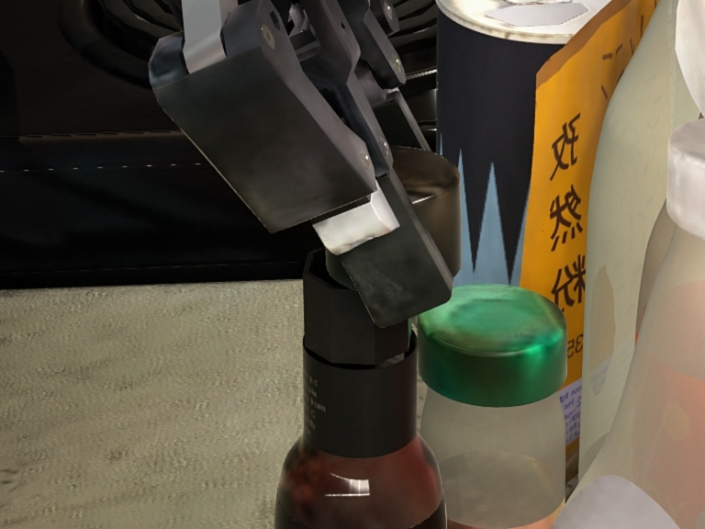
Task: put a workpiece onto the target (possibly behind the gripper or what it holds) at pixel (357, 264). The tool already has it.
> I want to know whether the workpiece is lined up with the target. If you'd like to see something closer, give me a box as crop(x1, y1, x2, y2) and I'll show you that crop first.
crop(250, 140, 580, 470)
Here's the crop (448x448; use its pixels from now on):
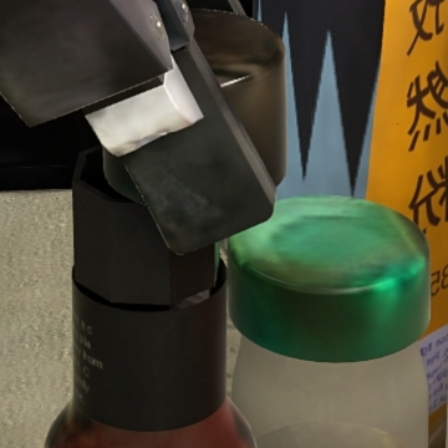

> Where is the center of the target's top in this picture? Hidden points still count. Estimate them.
(146, 169)

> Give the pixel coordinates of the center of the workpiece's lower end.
(195, 168)

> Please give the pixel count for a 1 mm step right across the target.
5.3

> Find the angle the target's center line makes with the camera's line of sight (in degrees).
61.8

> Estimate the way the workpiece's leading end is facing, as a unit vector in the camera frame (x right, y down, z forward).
[0.03, 0.88, 0.47]

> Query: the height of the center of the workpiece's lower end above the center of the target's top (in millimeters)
4.5

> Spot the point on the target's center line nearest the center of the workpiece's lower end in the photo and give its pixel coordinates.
(145, 148)

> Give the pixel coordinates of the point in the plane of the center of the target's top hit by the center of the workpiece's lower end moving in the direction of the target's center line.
(195, 189)

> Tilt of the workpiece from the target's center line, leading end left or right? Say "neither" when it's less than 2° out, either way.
neither

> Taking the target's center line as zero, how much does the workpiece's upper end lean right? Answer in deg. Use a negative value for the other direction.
-1.1

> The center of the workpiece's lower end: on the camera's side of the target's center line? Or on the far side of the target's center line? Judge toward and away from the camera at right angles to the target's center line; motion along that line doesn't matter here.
Camera's side

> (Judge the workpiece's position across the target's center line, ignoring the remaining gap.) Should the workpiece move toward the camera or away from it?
away

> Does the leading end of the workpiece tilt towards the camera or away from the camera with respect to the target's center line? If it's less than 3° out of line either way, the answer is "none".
none
